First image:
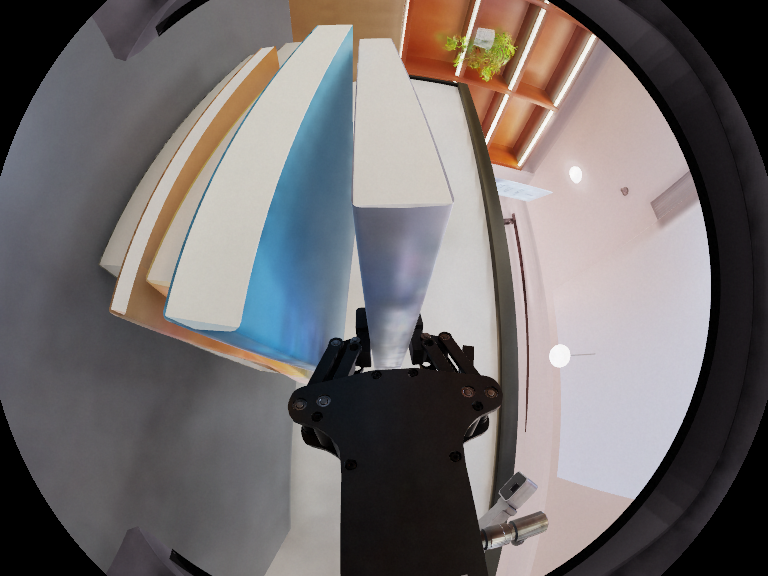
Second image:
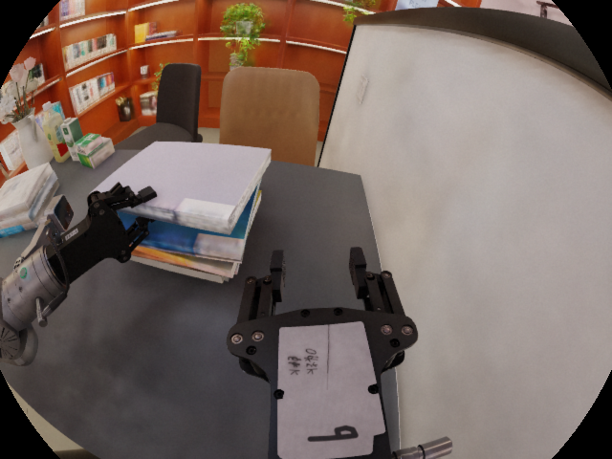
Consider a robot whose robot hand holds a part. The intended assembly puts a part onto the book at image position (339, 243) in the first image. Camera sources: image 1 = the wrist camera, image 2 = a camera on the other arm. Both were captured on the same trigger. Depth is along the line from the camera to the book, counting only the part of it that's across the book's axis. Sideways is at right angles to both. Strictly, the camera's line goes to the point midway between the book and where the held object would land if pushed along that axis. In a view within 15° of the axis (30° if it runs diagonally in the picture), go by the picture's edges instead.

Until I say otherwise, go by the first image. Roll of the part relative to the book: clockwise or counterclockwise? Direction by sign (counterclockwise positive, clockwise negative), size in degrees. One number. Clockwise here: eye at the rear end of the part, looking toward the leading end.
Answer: -7

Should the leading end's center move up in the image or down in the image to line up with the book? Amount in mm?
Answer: 9 mm down

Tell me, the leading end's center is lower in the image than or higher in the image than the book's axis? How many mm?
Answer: 9 mm higher

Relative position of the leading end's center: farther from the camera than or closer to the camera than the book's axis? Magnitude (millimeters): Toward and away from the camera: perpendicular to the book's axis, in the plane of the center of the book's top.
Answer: 11 mm farther

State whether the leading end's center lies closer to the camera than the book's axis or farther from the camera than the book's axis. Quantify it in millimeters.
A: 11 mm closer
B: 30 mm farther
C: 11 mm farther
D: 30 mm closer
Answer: C

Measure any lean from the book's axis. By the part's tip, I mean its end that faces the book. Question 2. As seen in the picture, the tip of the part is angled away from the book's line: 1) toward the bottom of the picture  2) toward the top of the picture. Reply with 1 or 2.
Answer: 1

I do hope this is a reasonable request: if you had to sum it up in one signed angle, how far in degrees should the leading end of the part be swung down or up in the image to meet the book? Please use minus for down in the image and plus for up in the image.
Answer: +7°
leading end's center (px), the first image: (366, 232)
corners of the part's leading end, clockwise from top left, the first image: (359, 38), (369, 236), (375, 379), (350, 207)
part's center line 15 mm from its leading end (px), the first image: (388, 231)
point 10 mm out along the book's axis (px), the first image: (354, 244)
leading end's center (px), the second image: (180, 180)
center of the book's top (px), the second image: (176, 195)
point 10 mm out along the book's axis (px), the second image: (174, 190)
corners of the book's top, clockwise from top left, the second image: (142, 159), (262, 169), (240, 254), (91, 229)
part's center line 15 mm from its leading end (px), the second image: (178, 171)
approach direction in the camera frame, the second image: [-0.17, 0.64, 0.75]
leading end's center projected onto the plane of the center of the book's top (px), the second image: (182, 189)
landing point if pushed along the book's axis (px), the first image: (342, 230)

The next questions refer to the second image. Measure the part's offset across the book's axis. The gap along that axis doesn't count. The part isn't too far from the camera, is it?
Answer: Yes, it is.

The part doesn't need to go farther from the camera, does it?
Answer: No, it doesn't.
